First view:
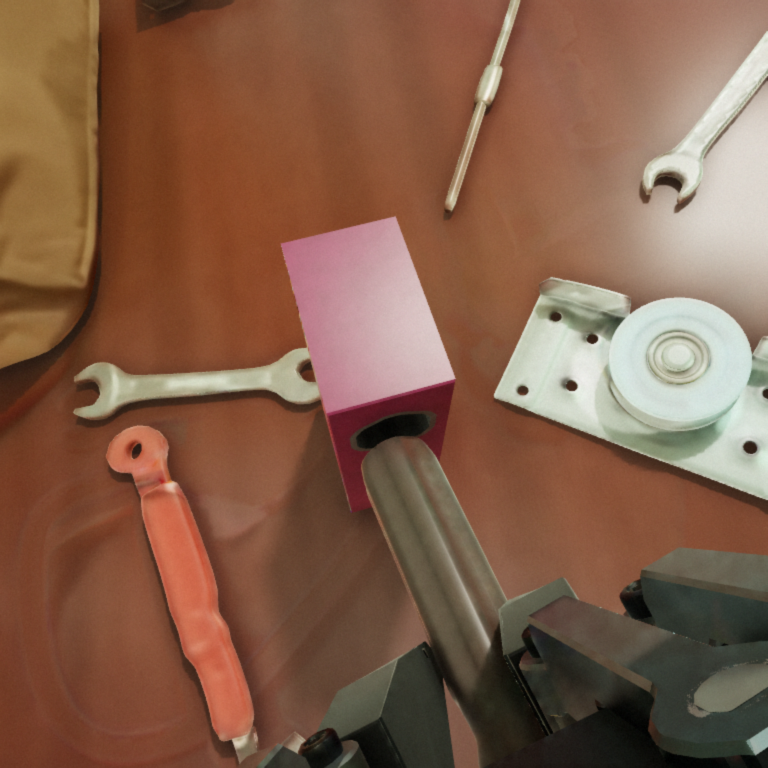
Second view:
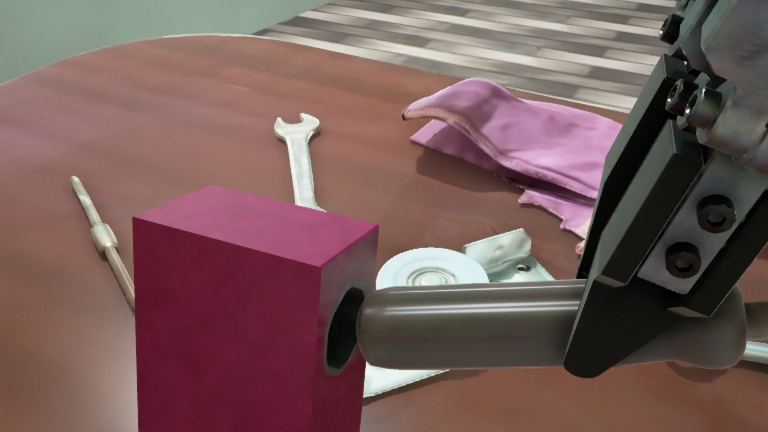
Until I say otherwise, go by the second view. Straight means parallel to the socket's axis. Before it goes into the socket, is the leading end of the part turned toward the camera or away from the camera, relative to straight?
away
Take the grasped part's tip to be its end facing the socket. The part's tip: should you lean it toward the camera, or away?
toward
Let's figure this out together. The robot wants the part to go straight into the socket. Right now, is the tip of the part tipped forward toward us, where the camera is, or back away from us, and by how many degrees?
Back away from us, 4.3 degrees.
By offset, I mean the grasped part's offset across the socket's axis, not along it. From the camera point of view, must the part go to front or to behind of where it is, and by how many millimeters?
To behind, 4 mm
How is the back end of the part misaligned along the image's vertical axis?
Tilted up
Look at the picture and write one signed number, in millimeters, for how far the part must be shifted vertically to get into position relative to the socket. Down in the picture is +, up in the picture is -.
+1 mm
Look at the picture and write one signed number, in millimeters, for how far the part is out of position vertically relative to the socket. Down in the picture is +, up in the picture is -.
-1 mm
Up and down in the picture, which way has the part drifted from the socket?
Up
